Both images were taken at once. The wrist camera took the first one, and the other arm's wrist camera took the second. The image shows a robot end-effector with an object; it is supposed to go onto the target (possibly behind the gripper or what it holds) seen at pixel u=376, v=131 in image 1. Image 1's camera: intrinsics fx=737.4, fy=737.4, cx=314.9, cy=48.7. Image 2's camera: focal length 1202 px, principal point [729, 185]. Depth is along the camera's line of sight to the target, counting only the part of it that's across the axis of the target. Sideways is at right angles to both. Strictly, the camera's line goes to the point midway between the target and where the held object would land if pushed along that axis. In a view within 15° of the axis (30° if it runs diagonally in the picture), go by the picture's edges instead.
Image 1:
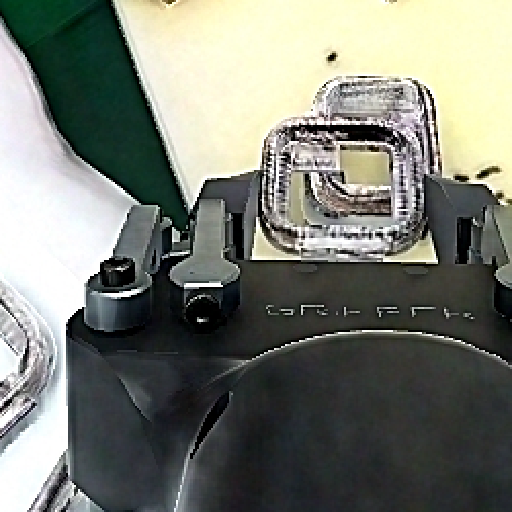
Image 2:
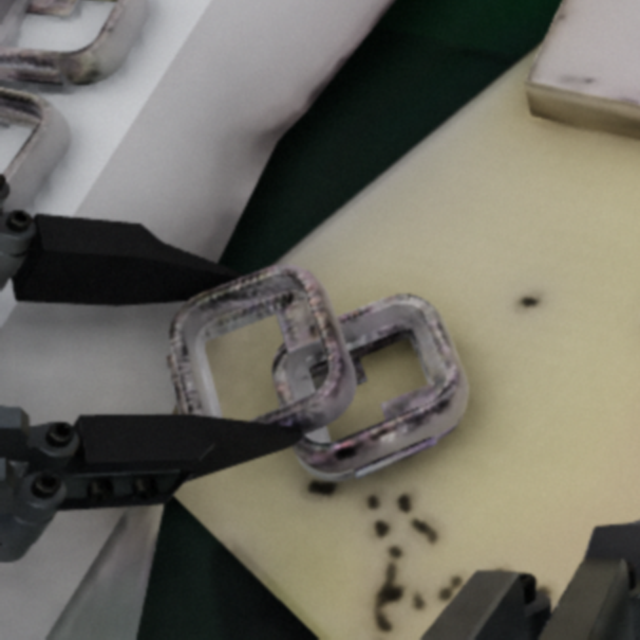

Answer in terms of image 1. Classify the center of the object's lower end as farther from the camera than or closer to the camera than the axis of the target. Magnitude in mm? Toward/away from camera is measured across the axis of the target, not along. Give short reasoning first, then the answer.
Image 1: leading end at [341, 191], target at [376, 131]
Image 2: leading end at [268, 366], target at [364, 370]
Let g be the gap along the axis, d the offset away from image 1's camera, and s the offset to the right in image 1
s ≈ -9.3 mm
In image 1 it looks -20.0 mm out along the axis: 0.56 g + 0.83 d + 0.03 s = -20.0
In image 2 it looks 13.9 mm out along the axis: 0.51 g - 0.22 d - 0.83 s = 13.9
Solving: g = 1.4 mm, d = -24.7 mm
Answer: 24.7 mm closer

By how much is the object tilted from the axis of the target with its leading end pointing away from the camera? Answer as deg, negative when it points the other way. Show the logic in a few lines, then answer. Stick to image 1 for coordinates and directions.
If it were straight, the object would be seen about 29° from end-on
It's seen about 28° from end-on
Its upper end leans 29 - 28 = 1° closer to the camera, so its leading end points farther from the camera
Answer: 1
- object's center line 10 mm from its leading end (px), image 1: [342, 175]
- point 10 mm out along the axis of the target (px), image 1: [379, 114]
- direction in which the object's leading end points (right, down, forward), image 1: [-0.02, 0.63, 0.78]
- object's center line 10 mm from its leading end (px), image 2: [256, 350]
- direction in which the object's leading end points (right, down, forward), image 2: [0.02, 0.56, 0.83]
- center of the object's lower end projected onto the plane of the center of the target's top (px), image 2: [270, 368]
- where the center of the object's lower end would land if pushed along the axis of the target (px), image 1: [340, 193]

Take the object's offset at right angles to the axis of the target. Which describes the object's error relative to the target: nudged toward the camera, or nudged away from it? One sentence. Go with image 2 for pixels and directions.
It's nudged away from the camera.
